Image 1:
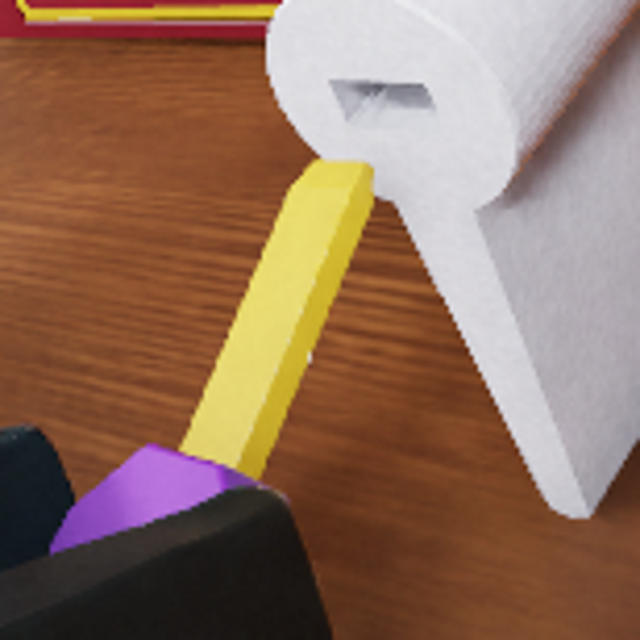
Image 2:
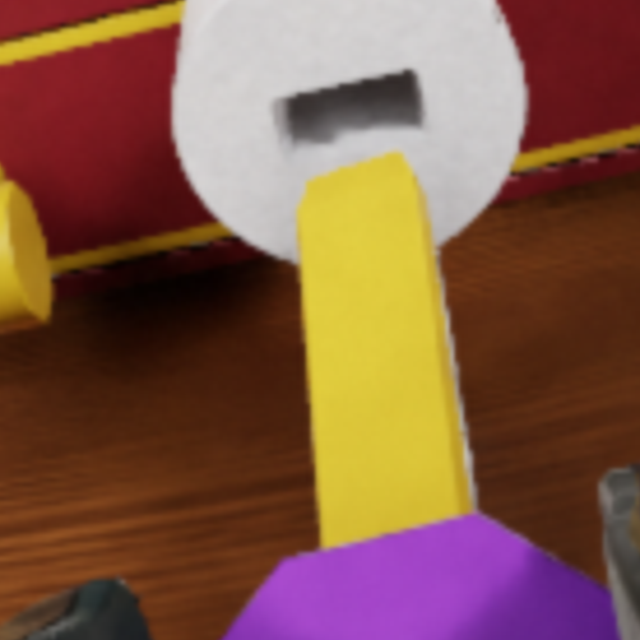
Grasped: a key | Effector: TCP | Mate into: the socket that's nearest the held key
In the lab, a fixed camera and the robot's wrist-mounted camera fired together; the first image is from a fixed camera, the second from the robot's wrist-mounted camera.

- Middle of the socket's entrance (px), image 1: (386, 106)
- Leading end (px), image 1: (345, 162)
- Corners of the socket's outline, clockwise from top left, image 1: (326, 79), (425, 83), (447, 134), (349, 127)
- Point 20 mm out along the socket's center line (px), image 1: (257, 269)
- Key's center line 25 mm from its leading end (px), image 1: (229, 440)
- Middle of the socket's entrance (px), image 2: (350, 118)
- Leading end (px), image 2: (356, 168)
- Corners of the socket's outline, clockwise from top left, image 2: (268, 99), (417, 67), (431, 136), (285, 168)
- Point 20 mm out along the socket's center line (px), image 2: (370, 269)
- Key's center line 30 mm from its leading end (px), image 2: (404, 601)
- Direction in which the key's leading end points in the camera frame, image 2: [-0.05, -0.73, 0.68]
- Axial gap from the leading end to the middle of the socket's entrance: 6.8 mm
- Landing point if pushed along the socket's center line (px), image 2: (350, 123)
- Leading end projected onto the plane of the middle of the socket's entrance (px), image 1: (387, 109)

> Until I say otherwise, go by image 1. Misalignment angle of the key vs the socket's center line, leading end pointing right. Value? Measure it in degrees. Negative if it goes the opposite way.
-15.1

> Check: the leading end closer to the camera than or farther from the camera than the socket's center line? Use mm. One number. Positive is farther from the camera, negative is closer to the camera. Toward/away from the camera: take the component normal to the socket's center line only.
0.3

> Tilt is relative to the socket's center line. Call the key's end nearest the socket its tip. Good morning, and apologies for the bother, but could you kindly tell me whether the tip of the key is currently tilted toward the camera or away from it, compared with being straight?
Toward

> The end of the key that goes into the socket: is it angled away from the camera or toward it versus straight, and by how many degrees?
Toward the camera, 17.5°

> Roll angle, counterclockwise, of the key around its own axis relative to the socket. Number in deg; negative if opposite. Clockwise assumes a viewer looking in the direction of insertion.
12.1

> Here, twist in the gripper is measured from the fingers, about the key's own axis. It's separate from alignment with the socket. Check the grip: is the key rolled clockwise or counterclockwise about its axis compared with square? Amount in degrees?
Counterclockwise, 9.7 degrees
